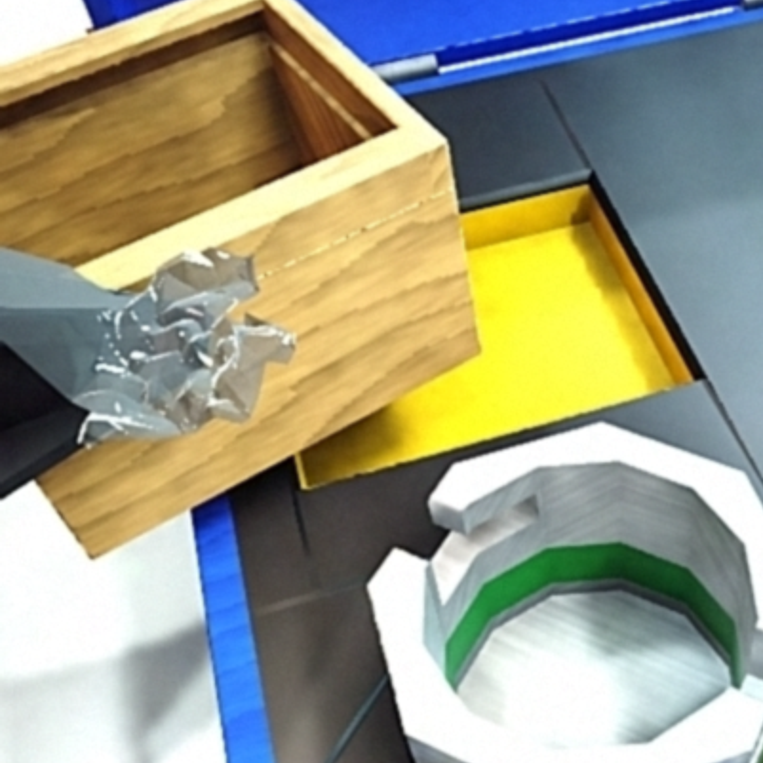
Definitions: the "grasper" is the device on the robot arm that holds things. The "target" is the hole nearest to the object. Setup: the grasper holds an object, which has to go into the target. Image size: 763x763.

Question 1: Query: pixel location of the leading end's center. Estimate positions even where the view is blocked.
(223, 346)
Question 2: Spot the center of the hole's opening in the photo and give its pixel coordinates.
(460, 311)
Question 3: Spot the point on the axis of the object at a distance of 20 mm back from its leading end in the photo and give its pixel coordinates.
(174, 231)
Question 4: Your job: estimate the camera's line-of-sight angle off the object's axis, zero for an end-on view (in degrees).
48
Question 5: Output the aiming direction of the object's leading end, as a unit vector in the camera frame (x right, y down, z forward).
[0.02, 0.61, 0.79]
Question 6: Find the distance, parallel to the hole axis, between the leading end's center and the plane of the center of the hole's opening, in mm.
7.6 mm
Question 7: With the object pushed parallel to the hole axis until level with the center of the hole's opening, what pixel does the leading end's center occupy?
(239, 384)
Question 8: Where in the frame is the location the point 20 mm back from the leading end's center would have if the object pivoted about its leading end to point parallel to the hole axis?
(175, 230)
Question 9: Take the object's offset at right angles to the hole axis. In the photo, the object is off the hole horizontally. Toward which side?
The left side
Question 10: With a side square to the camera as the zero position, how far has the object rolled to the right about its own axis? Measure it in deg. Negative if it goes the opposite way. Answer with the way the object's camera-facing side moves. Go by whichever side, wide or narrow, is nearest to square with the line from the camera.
+9
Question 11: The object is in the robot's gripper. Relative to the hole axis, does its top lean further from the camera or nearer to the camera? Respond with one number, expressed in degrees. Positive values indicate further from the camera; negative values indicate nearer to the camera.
0
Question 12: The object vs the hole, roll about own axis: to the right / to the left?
right
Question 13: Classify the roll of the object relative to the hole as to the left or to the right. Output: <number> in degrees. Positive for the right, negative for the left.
+17
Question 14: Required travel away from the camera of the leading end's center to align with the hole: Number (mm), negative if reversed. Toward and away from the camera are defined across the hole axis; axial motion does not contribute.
+3.5
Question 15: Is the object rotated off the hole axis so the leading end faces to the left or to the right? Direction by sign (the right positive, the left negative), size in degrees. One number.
0
